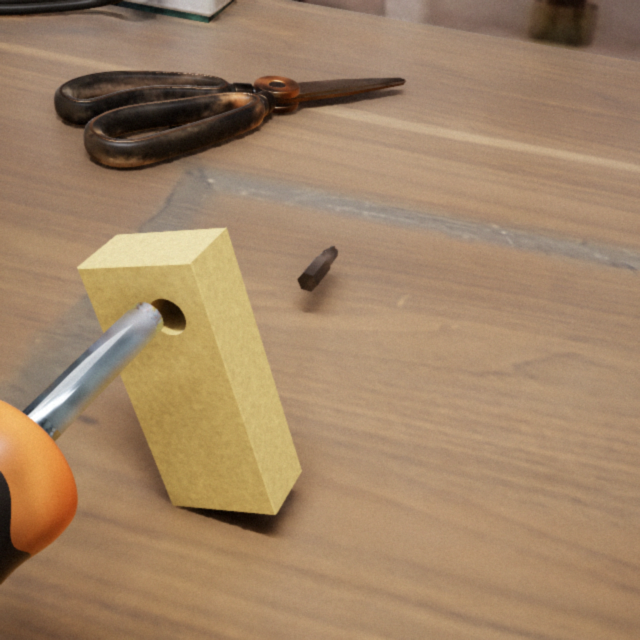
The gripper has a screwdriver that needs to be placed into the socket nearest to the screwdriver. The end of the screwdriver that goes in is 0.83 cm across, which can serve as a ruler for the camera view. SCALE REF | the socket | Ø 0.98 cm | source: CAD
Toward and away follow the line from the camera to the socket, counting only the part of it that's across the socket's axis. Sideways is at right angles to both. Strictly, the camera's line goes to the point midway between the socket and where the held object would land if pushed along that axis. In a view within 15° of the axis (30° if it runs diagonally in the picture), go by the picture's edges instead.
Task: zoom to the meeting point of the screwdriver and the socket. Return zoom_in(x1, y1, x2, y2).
zoom_in(60, 240, 250, 430)
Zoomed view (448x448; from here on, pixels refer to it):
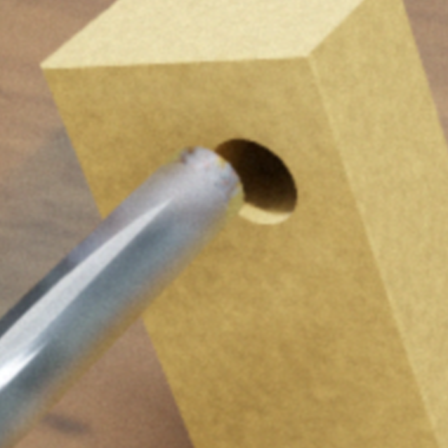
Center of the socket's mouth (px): (252, 181)
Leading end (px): (206, 182)
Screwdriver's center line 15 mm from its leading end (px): (119, 270)
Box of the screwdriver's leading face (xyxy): [168, 145, 244, 219]
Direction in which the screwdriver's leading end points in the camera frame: [0.37, -0.52, 0.77]
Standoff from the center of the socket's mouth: 7 mm
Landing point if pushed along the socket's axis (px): (242, 146)
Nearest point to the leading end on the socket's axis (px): (217, 218)

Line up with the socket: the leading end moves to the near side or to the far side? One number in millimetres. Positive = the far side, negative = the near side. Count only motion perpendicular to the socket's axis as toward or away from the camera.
+2
